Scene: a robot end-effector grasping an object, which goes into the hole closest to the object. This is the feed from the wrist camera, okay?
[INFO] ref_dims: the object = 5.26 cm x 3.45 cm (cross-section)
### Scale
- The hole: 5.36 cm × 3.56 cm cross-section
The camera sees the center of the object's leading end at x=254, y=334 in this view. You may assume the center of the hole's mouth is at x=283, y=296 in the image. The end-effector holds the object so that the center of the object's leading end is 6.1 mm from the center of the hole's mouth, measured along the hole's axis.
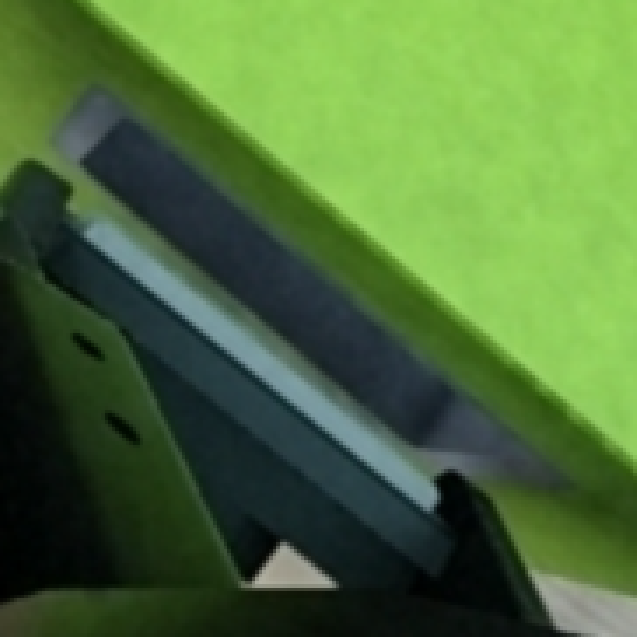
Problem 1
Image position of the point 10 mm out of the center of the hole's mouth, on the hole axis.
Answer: x=229, y=369

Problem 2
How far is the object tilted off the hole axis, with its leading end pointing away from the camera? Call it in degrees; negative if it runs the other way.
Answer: -12

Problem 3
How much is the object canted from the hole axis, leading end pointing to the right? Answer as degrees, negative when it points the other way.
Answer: 1

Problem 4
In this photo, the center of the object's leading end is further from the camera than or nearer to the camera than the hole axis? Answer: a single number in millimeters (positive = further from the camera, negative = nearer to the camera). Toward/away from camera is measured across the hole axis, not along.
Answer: -4.2

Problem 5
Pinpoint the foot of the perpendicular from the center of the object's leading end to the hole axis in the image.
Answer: x=250, y=340

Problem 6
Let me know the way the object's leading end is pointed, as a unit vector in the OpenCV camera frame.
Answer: [0.62, -0.77, 0.12]

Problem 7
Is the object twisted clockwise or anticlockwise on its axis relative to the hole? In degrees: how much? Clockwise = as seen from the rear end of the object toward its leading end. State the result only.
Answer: Clockwise, 1 degree

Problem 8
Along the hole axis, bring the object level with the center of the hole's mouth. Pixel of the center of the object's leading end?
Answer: x=287, y=289

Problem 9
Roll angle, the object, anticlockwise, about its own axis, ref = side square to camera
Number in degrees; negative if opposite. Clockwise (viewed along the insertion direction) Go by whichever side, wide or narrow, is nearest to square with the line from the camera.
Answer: -12
